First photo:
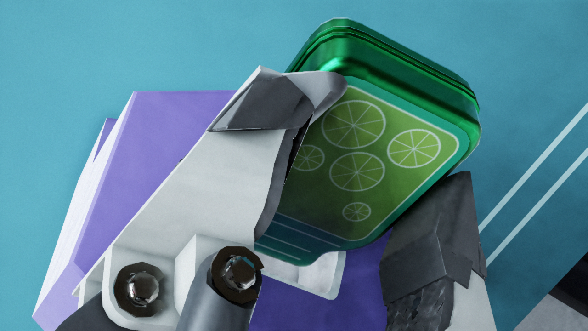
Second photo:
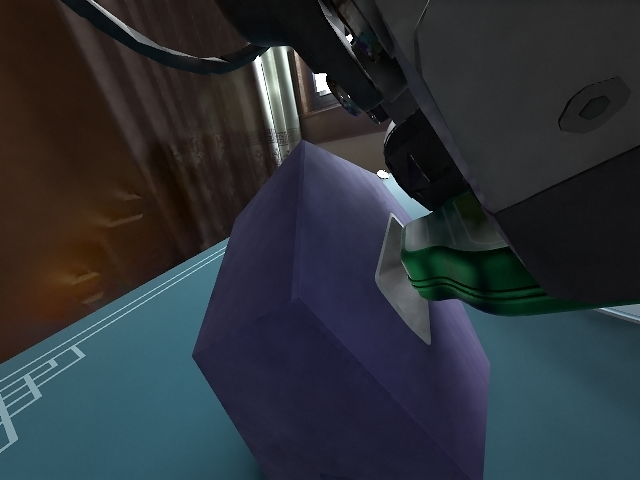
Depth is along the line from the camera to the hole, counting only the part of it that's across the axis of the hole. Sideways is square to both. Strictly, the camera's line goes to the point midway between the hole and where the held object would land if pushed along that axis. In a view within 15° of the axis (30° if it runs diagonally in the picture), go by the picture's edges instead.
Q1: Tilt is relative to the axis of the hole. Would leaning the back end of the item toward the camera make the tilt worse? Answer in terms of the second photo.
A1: No
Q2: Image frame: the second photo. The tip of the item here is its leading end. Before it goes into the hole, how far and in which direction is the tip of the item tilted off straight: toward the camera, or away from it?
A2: 6° toward the camera
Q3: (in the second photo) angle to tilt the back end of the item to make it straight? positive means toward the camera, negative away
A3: +6°
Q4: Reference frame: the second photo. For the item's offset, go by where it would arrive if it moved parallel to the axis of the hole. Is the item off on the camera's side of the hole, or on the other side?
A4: the camera's side
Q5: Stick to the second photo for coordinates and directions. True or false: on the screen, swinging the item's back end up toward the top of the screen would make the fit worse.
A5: False
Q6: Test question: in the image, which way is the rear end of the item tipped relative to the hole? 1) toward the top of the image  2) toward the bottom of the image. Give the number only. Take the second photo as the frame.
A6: 2
